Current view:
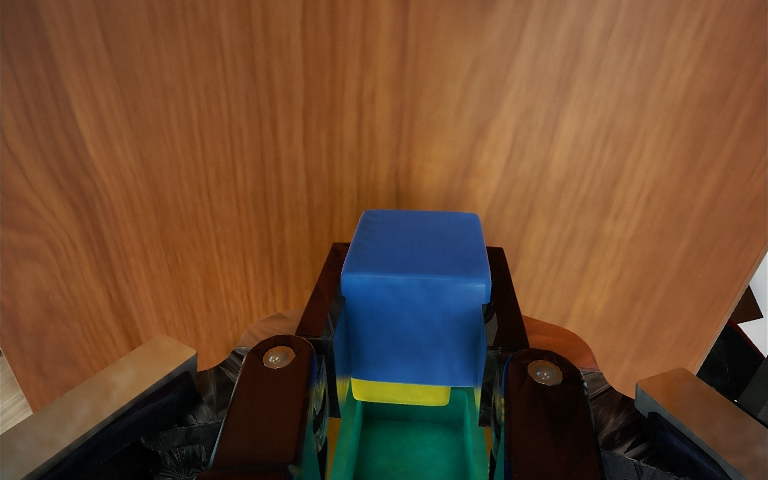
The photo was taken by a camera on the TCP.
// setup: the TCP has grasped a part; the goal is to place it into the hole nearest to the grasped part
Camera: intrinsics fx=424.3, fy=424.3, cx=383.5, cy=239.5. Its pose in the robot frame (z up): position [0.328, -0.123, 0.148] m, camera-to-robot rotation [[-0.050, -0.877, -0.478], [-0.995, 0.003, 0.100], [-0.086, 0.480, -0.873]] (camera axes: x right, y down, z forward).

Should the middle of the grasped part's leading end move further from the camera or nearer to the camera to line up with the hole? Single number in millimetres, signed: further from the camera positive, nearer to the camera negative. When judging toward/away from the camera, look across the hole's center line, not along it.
-3
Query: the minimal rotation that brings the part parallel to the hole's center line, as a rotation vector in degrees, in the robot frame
[0, 1, 0]
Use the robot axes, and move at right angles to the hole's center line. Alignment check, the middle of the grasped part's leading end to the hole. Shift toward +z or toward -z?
+z
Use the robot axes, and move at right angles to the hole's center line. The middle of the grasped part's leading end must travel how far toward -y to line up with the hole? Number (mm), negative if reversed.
0
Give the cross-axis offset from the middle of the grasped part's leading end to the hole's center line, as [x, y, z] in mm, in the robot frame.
[0.0, 0.3, 3.1]
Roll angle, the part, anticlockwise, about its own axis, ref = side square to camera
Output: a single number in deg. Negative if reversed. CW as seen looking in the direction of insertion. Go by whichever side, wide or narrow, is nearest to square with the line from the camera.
-2
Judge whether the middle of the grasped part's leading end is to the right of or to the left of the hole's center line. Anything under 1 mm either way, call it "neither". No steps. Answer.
neither
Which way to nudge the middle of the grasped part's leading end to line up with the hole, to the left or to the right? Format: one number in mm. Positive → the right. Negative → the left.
0
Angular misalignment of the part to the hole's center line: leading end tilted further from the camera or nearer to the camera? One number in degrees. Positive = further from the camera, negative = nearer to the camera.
+1
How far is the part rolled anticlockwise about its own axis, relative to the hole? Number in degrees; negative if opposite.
-1
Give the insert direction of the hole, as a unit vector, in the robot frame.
[-1.00, 0.03, 0.00]
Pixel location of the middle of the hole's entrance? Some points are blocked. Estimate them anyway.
(411, 435)
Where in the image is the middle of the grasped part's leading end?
(414, 339)
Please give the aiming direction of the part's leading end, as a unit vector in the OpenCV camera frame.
[0.02, 0.87, 0.50]
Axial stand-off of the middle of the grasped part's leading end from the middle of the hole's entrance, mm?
34 mm
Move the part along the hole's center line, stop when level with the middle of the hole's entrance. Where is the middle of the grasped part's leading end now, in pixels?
(412, 426)
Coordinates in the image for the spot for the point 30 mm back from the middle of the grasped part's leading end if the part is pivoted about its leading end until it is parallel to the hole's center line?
(416, 238)
